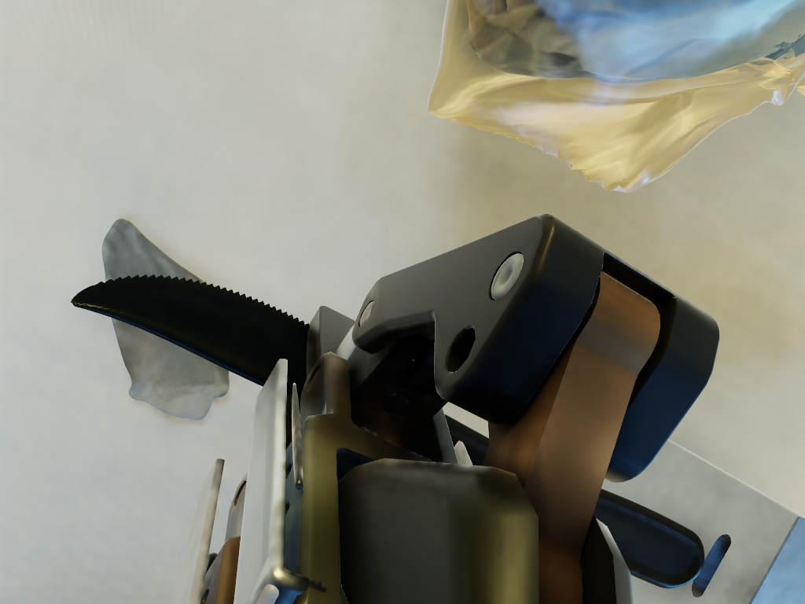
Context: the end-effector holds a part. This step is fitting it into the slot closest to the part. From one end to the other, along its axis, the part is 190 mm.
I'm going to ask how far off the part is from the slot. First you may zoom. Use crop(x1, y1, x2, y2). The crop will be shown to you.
crop(570, 374, 800, 604)
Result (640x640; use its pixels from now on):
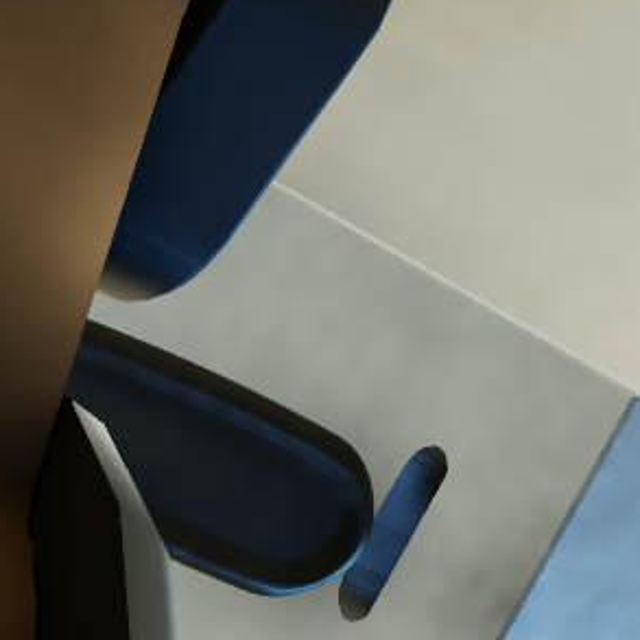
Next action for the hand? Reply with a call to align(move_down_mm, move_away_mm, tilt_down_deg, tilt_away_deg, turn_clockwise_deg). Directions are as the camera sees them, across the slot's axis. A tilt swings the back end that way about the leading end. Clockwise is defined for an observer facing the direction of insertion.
align(-2.7, 4.9, 1, -1, 0)
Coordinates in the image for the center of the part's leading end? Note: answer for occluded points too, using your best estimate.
(358, 543)
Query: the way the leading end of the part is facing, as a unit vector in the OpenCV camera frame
[0.85, 0.46, 0.25]
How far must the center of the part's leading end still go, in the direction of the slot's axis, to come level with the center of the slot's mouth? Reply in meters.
0.0083 m
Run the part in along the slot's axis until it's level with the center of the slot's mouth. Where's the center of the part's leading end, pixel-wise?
(414, 570)
